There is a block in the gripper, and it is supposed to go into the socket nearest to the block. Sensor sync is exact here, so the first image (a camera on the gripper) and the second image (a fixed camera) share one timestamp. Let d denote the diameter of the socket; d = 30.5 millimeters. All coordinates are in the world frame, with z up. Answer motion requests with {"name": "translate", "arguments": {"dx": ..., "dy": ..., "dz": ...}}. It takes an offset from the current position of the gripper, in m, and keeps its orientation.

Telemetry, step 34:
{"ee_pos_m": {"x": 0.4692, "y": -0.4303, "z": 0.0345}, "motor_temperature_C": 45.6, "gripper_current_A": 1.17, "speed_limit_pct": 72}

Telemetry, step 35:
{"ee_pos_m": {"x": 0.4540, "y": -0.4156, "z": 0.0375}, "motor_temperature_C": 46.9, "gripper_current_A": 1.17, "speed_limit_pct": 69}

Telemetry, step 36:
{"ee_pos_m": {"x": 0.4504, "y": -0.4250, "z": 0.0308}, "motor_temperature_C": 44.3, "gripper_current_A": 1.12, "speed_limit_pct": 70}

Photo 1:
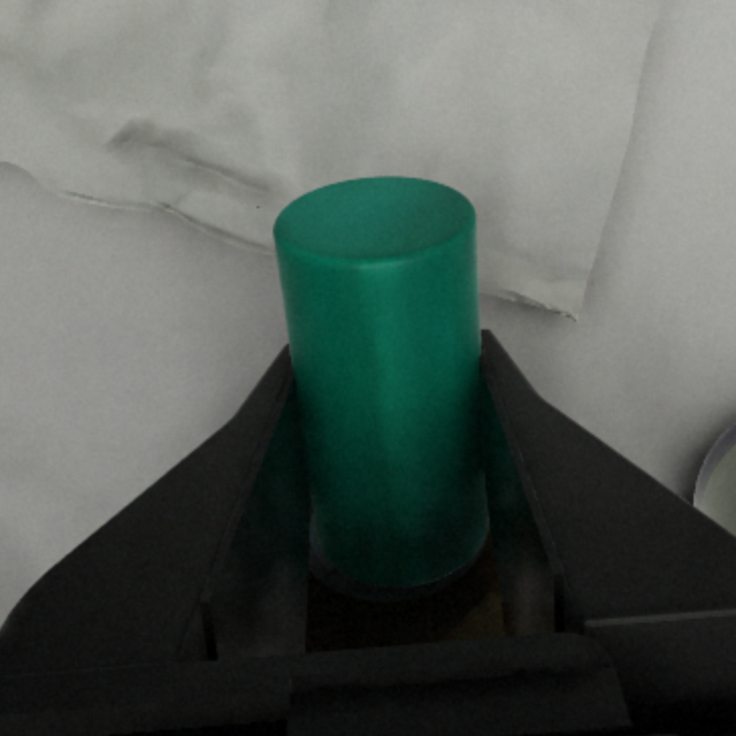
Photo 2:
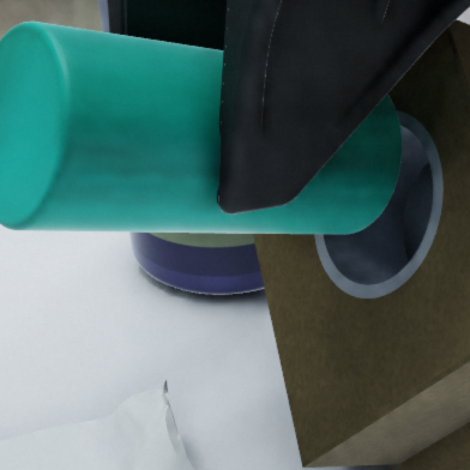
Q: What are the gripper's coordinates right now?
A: {"x": 0.4504, "y": -0.4250, "z": 0.0308}

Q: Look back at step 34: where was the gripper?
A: {"x": 0.4692, "y": -0.4303, "z": 0.0345}
